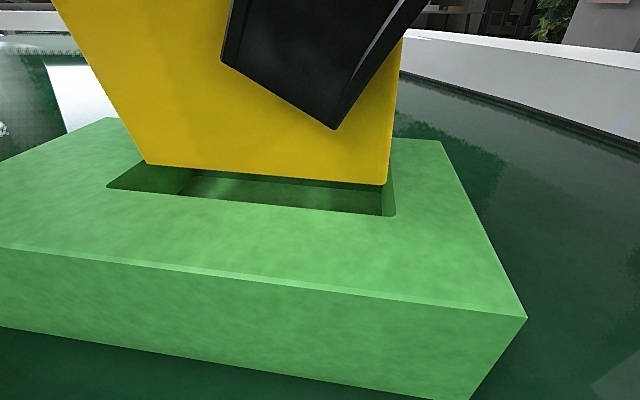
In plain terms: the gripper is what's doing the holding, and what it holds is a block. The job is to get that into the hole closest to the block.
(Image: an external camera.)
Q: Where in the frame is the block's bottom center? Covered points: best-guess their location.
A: (275, 140)
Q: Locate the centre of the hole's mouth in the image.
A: (265, 164)
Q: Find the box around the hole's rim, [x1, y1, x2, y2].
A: [102, 131, 396, 217]
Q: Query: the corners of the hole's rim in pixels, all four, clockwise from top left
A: (102, 187), (184, 131), (388, 147), (396, 217)
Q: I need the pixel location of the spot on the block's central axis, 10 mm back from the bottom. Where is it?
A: (268, 107)
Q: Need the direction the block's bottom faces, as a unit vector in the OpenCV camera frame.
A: [0.07, 0.73, 0.68]
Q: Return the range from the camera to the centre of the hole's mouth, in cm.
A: 8.0 cm
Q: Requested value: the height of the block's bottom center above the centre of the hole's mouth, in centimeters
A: 0.44 cm
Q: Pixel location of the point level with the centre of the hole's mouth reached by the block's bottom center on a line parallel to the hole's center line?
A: (276, 154)
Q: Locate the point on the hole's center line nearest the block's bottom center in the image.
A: (263, 149)
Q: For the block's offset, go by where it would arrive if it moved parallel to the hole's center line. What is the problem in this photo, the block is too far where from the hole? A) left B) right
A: B
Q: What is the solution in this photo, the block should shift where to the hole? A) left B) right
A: A
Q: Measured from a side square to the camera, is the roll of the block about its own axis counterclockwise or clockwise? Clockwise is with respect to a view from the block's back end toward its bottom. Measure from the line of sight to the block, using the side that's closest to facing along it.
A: clockwise
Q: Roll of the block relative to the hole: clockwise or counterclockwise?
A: clockwise
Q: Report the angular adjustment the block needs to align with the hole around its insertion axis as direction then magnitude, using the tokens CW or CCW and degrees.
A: CCW 4.6
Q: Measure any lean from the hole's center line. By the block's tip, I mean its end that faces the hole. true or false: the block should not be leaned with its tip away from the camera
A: true
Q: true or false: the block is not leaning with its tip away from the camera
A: false
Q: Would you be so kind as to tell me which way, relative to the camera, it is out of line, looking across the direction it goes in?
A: Away from the camera
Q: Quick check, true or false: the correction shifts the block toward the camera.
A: True
